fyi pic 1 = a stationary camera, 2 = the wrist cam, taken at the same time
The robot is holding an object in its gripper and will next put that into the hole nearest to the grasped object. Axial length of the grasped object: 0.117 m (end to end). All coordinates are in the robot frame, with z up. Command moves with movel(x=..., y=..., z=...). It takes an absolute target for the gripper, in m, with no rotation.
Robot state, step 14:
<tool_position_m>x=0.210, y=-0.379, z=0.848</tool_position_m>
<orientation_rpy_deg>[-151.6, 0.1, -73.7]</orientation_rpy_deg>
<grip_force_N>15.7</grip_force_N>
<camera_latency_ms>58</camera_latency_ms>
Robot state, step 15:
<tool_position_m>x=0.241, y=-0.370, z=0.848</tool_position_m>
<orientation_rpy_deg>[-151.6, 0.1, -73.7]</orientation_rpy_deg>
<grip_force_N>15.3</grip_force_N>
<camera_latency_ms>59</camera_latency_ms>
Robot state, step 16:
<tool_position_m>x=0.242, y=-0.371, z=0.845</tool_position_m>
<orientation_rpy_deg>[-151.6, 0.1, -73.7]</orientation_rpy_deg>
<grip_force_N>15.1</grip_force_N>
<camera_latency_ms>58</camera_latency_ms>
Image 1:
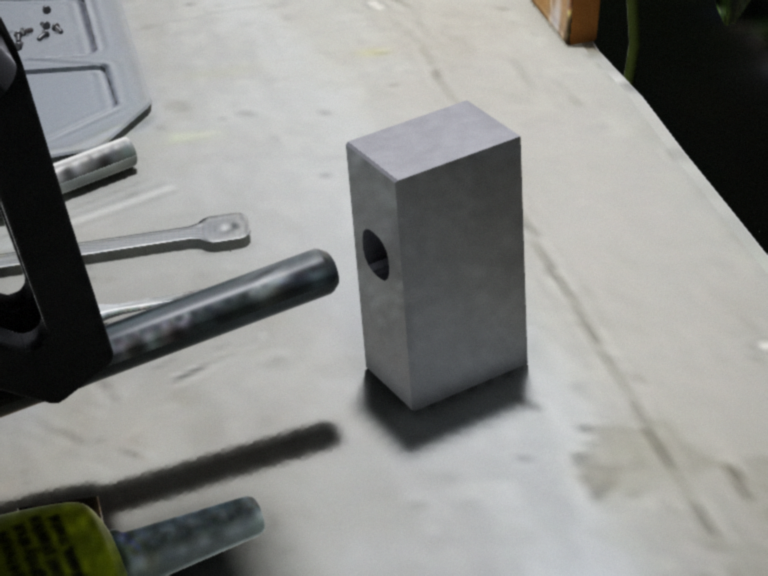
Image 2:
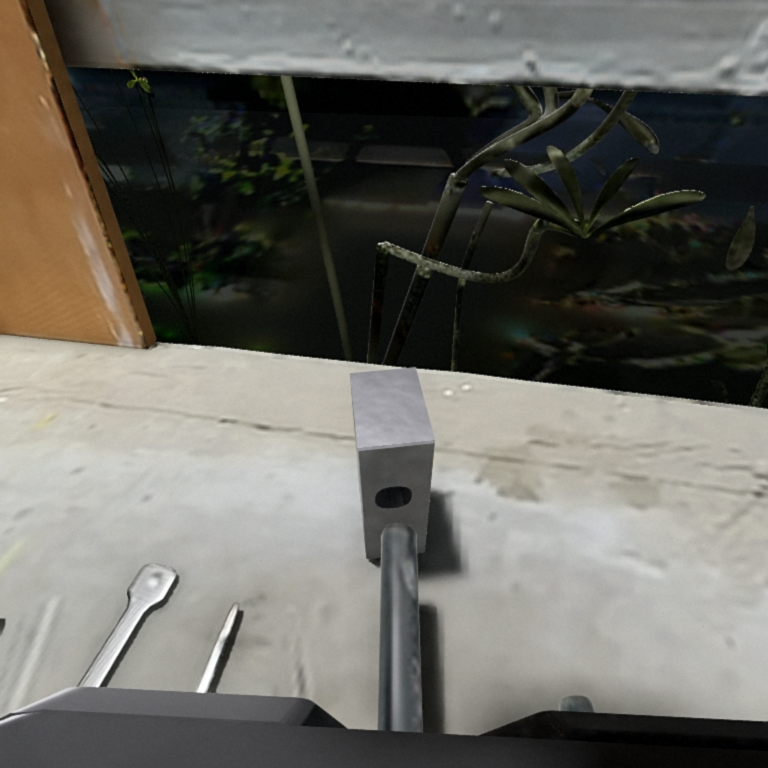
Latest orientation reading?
[-151.6, 0.1, -73.7]
